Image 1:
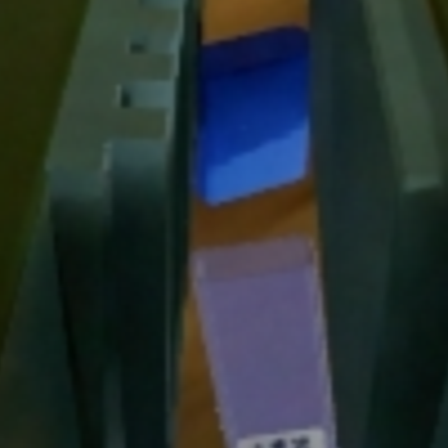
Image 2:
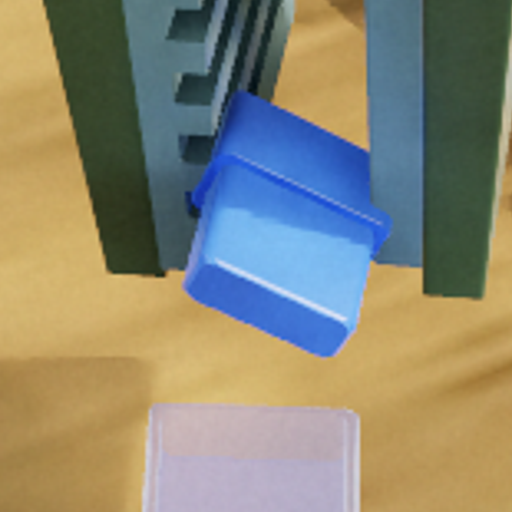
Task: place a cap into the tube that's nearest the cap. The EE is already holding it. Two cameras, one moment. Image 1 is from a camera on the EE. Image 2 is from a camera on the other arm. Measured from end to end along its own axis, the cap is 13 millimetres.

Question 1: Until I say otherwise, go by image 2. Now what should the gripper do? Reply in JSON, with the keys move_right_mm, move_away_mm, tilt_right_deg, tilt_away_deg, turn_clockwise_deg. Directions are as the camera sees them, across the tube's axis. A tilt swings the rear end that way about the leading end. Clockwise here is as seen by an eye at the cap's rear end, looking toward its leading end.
{"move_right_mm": -0.6, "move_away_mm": 0.1, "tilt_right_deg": -8, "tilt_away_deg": 0, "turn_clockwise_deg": 23}
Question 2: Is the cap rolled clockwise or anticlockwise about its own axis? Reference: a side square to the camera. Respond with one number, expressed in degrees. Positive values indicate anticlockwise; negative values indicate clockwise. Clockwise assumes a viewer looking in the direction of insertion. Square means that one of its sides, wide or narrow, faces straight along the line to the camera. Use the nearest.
15
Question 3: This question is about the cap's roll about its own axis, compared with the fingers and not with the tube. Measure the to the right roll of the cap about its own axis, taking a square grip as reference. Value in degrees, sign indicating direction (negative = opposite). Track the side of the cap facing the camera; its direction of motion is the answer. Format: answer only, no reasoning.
28
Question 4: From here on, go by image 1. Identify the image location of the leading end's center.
[247, 181]
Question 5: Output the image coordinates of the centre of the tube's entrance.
[252, 259]
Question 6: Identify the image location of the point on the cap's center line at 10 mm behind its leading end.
[252, 78]
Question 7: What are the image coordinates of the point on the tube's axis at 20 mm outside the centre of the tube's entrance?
[223, 66]
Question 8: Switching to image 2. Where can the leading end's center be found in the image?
[268, 311]
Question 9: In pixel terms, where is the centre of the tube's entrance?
[253, 435]
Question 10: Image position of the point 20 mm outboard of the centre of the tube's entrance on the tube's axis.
[262, 166]
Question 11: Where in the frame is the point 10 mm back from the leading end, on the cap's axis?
[297, 184]
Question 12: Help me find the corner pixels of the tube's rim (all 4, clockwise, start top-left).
[160, 407], [348, 414], [344, 462], [161, 456]
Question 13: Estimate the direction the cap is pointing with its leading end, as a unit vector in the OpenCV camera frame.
[-0.16, 0.83, -0.54]
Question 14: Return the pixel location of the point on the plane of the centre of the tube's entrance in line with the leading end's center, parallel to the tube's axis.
[264, 435]
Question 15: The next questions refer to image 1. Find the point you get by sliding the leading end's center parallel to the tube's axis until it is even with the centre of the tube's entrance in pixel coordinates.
[259, 258]
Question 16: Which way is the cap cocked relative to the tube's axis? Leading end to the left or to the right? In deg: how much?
Left, 8°
